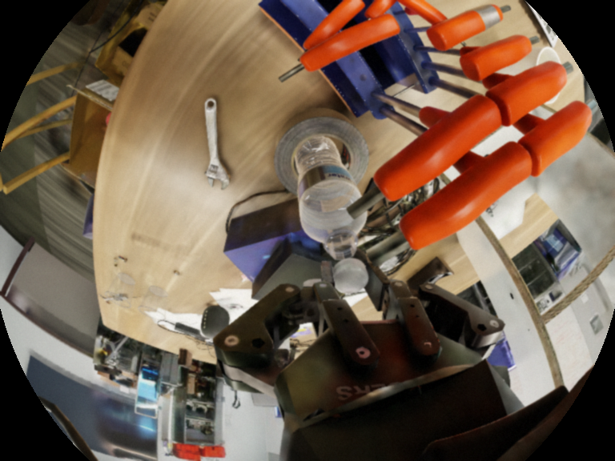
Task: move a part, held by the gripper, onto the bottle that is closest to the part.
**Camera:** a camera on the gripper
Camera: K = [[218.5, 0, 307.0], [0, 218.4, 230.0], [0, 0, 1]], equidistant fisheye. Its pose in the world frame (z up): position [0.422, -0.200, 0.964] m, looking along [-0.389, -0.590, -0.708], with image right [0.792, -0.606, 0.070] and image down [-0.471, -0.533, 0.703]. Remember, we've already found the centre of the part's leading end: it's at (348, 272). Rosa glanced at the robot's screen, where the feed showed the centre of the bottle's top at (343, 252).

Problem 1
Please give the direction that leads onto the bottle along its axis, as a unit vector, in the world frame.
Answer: [0.00, 0.00, -1.00]
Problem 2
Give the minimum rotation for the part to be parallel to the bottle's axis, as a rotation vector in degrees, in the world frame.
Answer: [15, -6, 0]
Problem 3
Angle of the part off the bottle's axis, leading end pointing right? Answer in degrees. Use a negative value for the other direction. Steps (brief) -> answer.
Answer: Leading end at (348, 272)
10 mm back along its center line: (350, 281)
If it were straight, that would be at (351, 283)
The difference has a component of 0.0 px right
At about 1.37 px/mm, that's 0.0 / 1.37 = 0.0 mm
Its tail end leans asin(0.0 / 10) = 0° that way
Answer: 0
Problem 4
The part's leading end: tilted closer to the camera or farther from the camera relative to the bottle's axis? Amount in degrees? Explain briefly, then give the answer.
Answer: If it were straight, the part would be seen about 58° from end-on
It's seen about 42° from end-on
Its tail end leans 58 - 42 = 16° closer to the camera, so its leading end points farther from the camera
Answer: 16° farther
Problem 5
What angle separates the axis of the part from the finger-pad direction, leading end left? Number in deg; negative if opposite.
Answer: 1
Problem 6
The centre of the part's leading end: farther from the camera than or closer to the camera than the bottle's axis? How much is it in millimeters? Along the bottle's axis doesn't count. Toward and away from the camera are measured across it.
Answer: 2.8 mm farther
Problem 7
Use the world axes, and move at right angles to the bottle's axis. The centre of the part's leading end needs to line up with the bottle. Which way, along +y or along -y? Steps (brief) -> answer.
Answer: Move right ≈ -0.6 mm, along [0.93, -0.38, 0.00]
Move farther from the camera ≈ -2.8 mm, along [-0.38, -0.93, 0.00]
y: -0.6 × -0.38 + -2.8 × -0.93 = 2.8 mm
Answer: +y
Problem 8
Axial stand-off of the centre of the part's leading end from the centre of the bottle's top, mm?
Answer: 17.7 mm
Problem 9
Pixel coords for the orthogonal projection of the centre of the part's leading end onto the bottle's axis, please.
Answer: (347, 270)
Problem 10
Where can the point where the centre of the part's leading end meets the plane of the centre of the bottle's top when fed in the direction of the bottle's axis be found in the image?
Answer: (344, 254)
